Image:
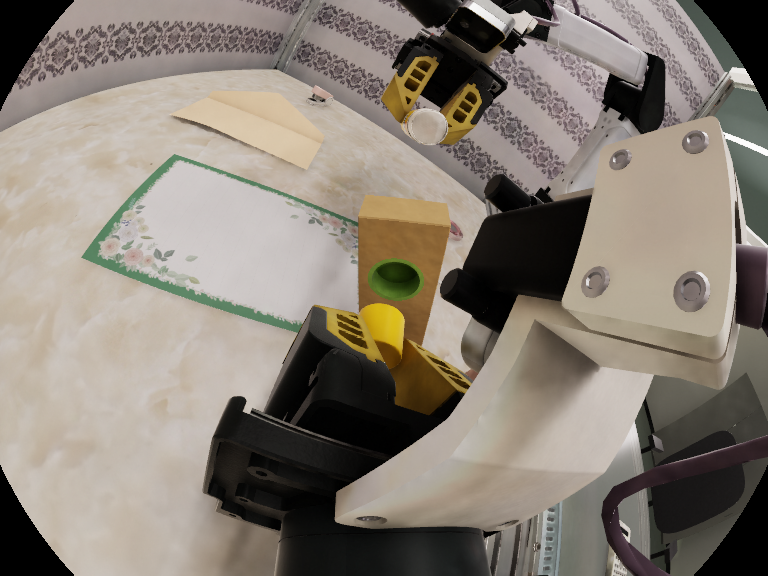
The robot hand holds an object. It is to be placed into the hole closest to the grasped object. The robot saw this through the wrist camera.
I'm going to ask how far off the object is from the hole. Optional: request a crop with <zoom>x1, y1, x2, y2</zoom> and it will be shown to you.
<zoom>330, 220, 470, 360</zoom>
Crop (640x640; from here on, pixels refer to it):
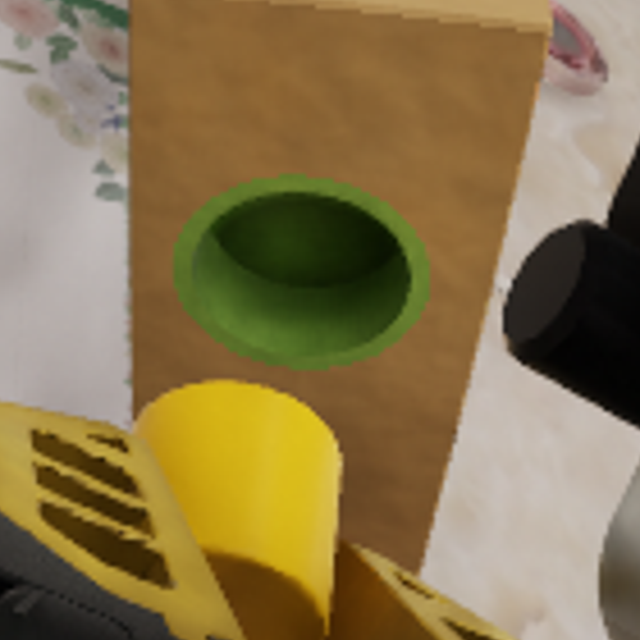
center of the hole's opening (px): [300, 278]
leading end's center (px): [234, 458]
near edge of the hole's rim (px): [312, 193]
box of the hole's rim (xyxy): [191, 192, 410, 355]
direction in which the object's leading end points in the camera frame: [0.10, -0.64, 0.77]
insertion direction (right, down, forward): [0.10, -0.68, 0.72]
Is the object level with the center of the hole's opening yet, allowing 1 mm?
no
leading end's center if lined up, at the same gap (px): [280, 478]
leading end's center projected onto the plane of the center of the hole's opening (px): [261, 260]
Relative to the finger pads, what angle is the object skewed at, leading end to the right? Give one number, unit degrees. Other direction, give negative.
0
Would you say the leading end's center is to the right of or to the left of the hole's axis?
left
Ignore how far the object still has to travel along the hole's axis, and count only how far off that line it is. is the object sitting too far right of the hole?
no
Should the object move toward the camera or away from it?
away
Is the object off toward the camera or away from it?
toward
